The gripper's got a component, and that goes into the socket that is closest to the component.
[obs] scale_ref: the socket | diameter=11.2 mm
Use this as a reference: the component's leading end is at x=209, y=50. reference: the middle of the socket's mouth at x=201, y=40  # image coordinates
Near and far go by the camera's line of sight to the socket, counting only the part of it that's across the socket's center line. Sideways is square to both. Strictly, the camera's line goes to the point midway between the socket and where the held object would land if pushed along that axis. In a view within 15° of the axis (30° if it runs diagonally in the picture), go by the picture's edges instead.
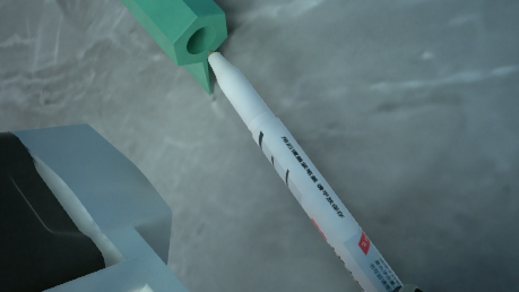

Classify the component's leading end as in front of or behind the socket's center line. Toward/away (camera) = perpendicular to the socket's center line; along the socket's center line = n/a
Behind
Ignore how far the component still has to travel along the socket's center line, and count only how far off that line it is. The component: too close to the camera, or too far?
Too far
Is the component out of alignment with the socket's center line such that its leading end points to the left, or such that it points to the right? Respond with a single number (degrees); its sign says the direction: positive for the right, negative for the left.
6
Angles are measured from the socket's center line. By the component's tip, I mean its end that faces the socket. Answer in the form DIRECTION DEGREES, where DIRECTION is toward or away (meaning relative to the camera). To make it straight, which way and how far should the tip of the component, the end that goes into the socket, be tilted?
away 5
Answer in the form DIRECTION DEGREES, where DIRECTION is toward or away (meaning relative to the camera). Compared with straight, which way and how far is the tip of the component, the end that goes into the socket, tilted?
toward 5
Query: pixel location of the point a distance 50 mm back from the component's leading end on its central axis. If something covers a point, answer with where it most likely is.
x=298, y=172
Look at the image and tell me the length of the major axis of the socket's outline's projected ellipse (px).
36 px
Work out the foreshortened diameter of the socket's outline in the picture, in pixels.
20 px
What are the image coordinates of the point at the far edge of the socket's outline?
x=208, y=47
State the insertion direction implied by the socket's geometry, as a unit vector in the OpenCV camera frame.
[-0.61, -0.68, 0.42]
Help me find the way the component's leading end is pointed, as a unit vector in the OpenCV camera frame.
[-0.55, -0.76, 0.34]
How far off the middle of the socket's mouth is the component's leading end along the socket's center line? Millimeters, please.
3 mm
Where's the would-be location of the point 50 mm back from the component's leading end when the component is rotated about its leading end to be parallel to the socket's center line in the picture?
x=307, y=158
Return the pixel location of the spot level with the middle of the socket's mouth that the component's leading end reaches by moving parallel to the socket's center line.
x=203, y=44
